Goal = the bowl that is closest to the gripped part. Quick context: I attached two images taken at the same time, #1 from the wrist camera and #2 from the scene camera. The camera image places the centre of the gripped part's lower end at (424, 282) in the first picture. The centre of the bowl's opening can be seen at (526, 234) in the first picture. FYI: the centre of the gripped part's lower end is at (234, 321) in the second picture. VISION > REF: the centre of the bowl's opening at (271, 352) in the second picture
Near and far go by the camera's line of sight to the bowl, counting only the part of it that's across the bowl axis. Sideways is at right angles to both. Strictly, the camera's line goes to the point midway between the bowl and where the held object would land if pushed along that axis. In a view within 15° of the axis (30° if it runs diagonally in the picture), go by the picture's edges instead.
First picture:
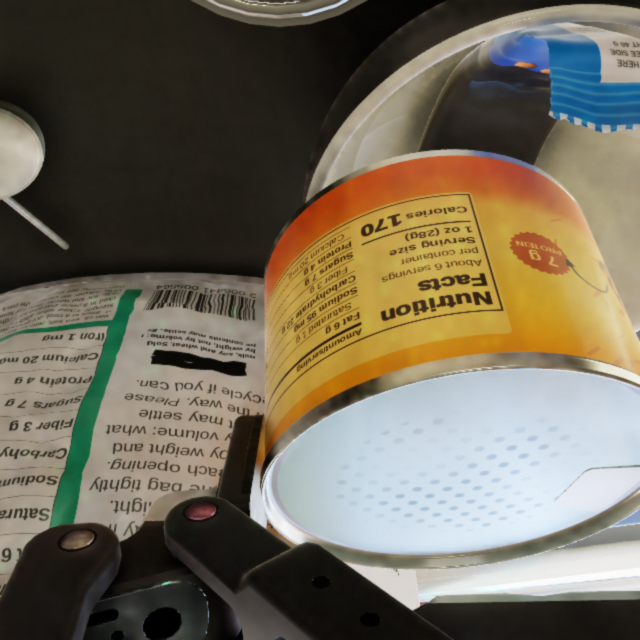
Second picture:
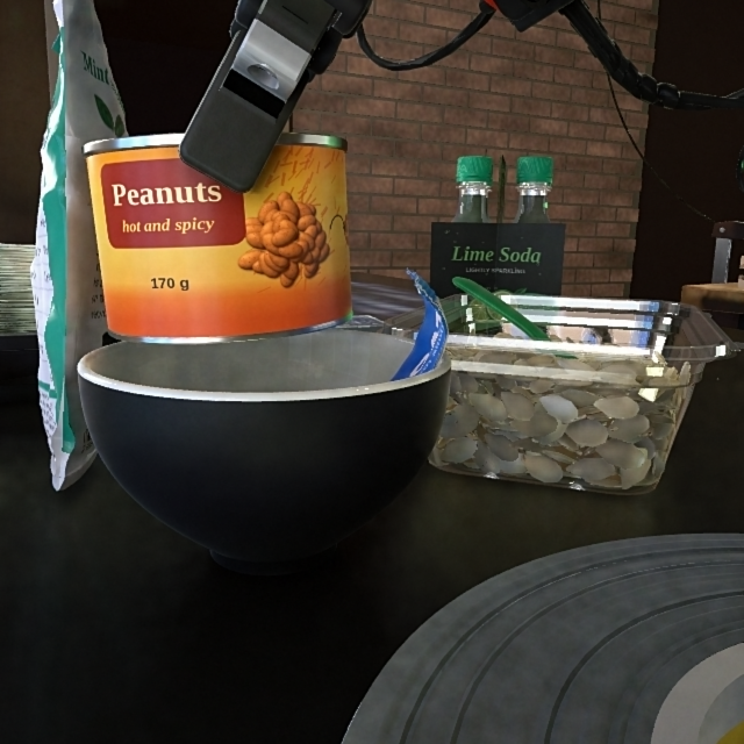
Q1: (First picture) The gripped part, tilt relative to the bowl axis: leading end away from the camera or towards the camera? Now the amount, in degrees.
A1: Towards, 3°

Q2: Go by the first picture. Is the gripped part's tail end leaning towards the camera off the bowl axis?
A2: No

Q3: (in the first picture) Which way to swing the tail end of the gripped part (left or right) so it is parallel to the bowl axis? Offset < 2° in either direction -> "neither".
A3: neither
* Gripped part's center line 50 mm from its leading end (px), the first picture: (459, 450)
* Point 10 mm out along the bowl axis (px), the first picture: (536, 259)
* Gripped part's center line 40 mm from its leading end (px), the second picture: (224, 205)
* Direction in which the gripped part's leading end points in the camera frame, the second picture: [0.04, 0.97, 0.23]
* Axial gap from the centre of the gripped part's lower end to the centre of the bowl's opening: 6.7 mm
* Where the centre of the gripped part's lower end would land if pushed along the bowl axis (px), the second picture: (234, 340)
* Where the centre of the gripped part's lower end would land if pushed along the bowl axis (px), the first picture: (421, 265)
